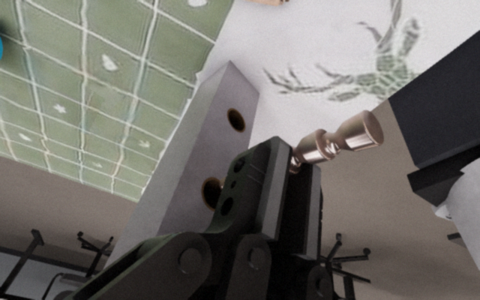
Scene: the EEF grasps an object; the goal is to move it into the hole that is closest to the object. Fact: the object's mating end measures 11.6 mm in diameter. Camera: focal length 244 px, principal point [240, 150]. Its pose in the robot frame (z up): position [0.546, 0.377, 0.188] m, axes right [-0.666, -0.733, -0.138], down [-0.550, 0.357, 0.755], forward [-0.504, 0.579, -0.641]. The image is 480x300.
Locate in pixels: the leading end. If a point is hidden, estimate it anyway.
[225, 185]
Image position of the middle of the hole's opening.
[215, 194]
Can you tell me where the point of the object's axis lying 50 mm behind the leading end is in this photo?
[296, 156]
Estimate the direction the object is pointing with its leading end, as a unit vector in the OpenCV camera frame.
[-0.60, 0.33, 0.73]
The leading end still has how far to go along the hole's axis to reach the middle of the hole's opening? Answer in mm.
9.5 mm
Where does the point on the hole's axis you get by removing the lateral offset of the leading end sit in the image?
[227, 189]
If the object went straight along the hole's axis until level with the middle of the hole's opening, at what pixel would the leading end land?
[213, 190]
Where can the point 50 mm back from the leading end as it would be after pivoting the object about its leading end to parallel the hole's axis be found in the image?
[308, 152]
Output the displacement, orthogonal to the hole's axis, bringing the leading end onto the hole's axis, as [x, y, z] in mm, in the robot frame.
[-2.0, 0.0, 1.7]
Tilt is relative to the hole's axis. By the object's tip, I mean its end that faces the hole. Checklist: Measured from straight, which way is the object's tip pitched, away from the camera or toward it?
The tip is pitched 12° away from the camera.
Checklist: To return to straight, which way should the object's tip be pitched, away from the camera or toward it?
The tip should be pitched 12° toward the camera.
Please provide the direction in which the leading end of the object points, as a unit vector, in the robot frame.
[-0.15, 0.98, -0.14]
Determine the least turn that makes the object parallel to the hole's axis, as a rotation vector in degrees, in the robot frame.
[8, 0, -9]
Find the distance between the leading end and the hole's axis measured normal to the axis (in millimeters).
2.6 mm
